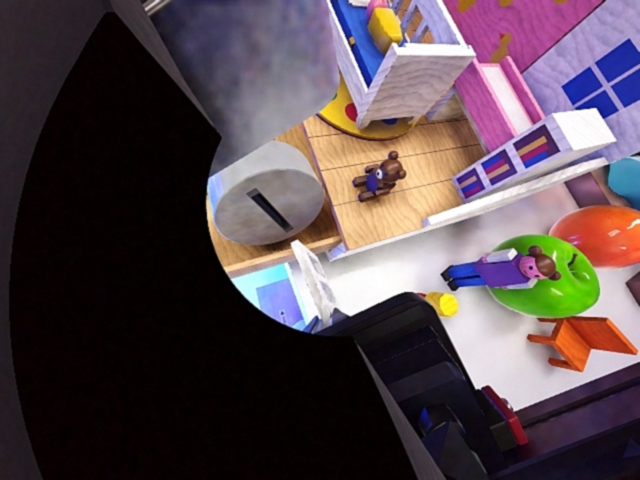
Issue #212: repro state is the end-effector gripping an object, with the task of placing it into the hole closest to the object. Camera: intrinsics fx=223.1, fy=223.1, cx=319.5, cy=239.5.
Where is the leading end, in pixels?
(305, 250)

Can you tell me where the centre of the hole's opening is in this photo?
(273, 213)

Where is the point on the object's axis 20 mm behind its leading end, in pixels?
(316, 276)

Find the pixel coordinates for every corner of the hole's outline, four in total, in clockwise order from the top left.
(250, 197), (259, 192), (291, 226), (284, 230)

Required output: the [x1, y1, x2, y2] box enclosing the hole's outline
[250, 192, 291, 230]

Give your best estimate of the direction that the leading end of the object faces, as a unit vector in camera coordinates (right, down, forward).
[-0.40, -0.83, 0.38]

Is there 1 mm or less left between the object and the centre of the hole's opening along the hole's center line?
no

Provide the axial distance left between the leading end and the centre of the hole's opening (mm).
25.5 mm

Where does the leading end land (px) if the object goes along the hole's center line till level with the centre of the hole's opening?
(293, 222)

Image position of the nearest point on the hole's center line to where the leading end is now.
(285, 245)

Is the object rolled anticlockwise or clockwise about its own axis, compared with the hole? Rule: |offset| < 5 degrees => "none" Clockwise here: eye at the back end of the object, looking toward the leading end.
none

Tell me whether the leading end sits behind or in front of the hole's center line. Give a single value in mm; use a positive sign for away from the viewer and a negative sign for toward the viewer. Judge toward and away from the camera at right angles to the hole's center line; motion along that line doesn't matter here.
17.5

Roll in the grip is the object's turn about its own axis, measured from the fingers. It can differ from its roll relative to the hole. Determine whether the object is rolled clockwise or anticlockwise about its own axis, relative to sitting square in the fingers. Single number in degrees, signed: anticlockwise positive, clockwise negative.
-0.1

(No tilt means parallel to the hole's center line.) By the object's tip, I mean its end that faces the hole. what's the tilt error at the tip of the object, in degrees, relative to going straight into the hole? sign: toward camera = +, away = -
+4.7°
